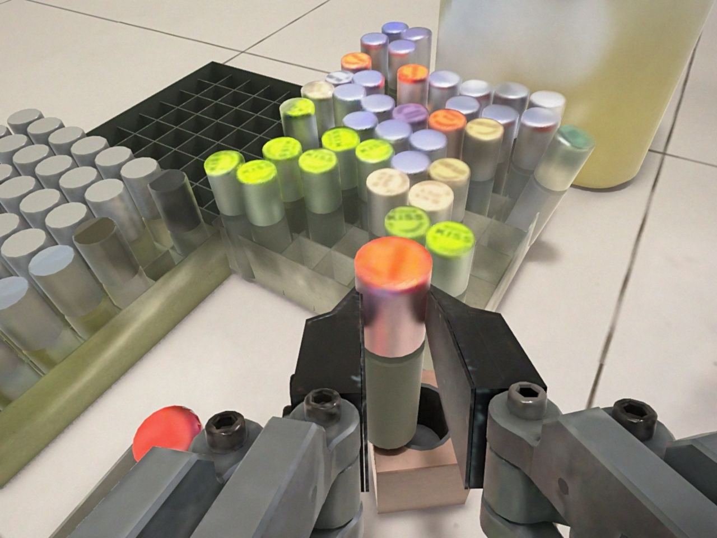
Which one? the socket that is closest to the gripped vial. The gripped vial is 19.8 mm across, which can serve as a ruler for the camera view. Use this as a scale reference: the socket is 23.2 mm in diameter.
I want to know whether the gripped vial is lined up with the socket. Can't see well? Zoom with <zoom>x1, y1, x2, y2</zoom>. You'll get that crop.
<zoom>230, 248, 520, 538</zoom>
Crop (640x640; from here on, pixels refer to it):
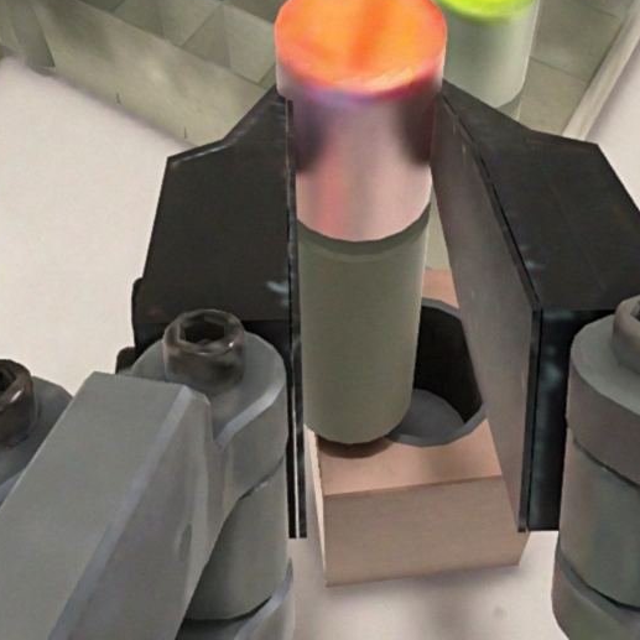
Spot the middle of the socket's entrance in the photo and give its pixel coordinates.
(418, 368)
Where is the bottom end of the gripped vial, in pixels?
(349, 391)
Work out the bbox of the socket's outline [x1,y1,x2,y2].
[348, 304, 489, 437]
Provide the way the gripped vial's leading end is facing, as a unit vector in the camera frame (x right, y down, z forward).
[0.02, 0.75, 0.66]
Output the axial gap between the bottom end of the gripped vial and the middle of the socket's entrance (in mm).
2.6 mm
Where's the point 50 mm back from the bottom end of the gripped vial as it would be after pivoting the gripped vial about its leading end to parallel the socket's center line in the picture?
(351, 220)
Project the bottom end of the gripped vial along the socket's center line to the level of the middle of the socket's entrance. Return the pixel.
(349, 398)
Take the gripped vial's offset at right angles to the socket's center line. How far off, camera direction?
6.5 mm too close to the camera.
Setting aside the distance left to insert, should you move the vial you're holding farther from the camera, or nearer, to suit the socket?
Farther
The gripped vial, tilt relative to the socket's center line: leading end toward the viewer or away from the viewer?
Toward
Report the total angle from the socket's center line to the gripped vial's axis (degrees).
6.5°
